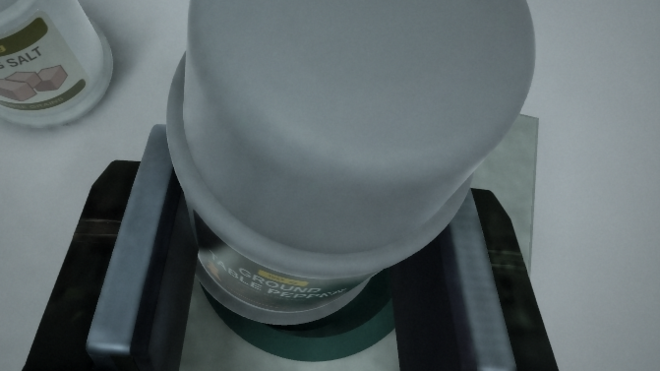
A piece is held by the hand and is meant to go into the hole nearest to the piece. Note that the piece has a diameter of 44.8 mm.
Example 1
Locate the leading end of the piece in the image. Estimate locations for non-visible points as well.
[283, 220]
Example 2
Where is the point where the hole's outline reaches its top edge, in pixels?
[312, 139]
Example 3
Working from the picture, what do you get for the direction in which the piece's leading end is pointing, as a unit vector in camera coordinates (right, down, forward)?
[-0.11, 0.30, 0.95]
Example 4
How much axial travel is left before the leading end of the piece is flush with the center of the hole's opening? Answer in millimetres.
Unclear from nearly end-on: roughly 3 to 16 mm. A look from the side would settle it.
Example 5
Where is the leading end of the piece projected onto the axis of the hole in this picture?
[321, 227]
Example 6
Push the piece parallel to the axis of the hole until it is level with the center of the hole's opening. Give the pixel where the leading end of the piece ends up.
[278, 227]
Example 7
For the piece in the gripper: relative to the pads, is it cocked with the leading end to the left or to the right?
Left
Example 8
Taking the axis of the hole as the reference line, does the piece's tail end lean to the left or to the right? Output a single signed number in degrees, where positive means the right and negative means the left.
-1
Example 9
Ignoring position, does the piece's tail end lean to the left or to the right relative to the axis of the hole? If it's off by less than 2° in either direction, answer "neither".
neither
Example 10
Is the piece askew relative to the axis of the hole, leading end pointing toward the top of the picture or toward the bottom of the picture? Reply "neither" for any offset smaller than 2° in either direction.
Down
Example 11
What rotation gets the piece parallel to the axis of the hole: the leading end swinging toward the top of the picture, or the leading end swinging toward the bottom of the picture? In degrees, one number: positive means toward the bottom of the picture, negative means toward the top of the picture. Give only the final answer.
-5
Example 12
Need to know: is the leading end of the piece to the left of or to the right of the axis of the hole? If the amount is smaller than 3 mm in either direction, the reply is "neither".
Left
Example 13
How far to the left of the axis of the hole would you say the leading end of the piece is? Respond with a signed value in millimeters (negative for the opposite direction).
8.6
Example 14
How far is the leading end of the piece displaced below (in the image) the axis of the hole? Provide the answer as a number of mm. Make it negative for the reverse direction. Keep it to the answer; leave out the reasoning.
-1.5
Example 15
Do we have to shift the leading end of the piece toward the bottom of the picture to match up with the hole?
Yes
